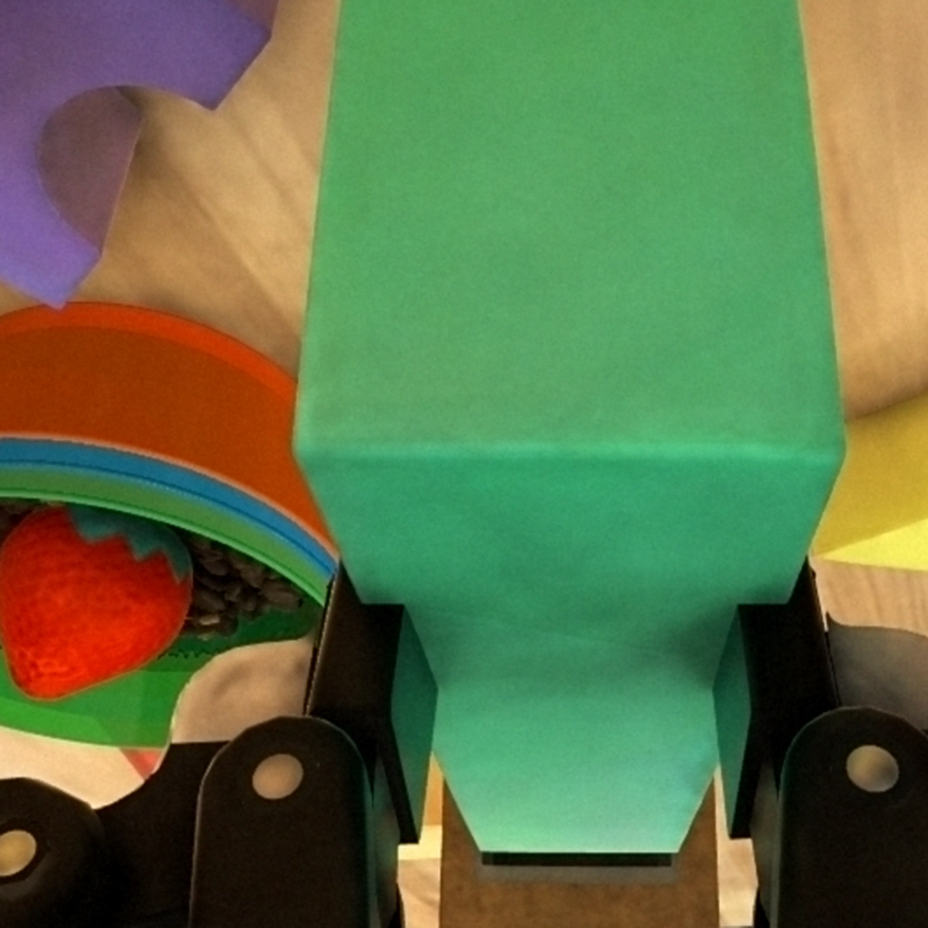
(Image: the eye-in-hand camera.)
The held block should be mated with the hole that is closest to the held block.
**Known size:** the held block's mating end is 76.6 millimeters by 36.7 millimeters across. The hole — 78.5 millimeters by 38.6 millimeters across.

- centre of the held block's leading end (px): (577, 657)
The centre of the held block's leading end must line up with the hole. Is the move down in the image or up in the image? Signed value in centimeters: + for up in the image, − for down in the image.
-0.01
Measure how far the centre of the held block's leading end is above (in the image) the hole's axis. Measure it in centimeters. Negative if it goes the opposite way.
0.01
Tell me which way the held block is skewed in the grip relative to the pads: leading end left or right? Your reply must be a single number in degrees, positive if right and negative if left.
-1
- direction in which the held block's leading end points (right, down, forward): [0.02, 0.40, 0.92]
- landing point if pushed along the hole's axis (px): (577, 674)
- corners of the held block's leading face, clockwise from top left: (490, 487), (664, 485), (678, 853), (479, 853)
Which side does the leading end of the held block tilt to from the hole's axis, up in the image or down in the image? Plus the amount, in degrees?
down, 7 degrees
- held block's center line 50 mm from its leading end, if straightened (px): (579, 591)
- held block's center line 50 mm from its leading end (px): (575, 554)
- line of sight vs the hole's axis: 11 degrees
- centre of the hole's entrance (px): (575, 675)
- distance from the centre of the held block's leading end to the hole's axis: 0.05 cm
